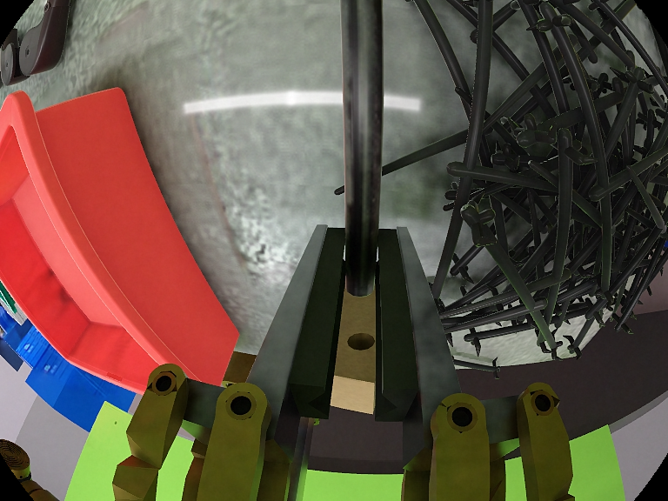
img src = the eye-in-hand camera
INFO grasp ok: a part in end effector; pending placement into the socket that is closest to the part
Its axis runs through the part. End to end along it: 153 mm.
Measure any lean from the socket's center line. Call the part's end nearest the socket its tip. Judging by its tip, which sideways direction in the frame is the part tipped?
Left

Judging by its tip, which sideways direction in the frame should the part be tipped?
Right

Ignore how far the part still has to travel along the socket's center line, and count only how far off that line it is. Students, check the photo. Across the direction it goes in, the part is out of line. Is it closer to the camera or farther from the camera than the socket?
Farther

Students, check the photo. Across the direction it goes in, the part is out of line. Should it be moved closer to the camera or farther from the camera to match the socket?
Closer
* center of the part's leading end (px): (359, 290)
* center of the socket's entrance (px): (361, 341)
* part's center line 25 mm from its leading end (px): (361, 244)
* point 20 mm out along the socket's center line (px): (359, 317)
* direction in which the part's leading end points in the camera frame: [0.03, 0.81, 0.58]
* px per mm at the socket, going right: 1.9
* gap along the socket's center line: 34 mm
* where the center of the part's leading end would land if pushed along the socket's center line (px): (361, 335)
